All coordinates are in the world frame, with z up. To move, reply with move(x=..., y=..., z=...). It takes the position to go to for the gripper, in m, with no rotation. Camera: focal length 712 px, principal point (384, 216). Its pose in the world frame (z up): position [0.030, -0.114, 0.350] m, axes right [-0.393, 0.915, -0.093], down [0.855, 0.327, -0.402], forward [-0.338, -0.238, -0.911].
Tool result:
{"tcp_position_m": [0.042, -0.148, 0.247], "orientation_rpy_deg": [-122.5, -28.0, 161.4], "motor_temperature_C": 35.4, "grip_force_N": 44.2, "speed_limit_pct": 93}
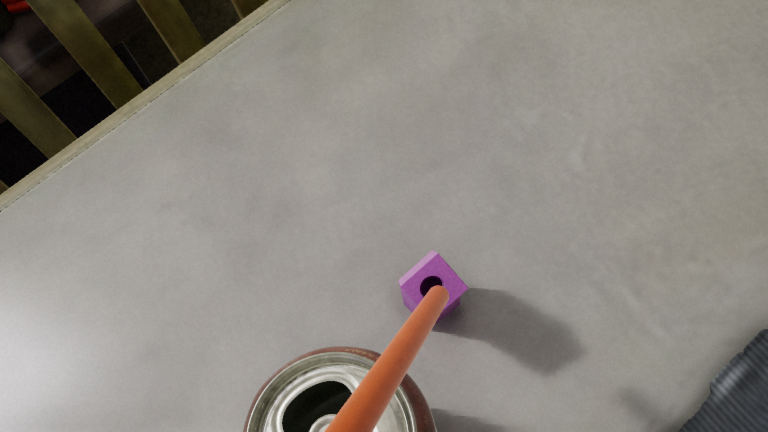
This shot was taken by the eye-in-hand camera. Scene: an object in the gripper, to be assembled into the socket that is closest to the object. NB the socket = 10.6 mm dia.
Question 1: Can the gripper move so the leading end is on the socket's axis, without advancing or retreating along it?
move(x=0.042, y=-0.148, z=0.247)
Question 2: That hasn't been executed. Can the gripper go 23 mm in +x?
move(x=0.065, y=-0.148, z=0.247)
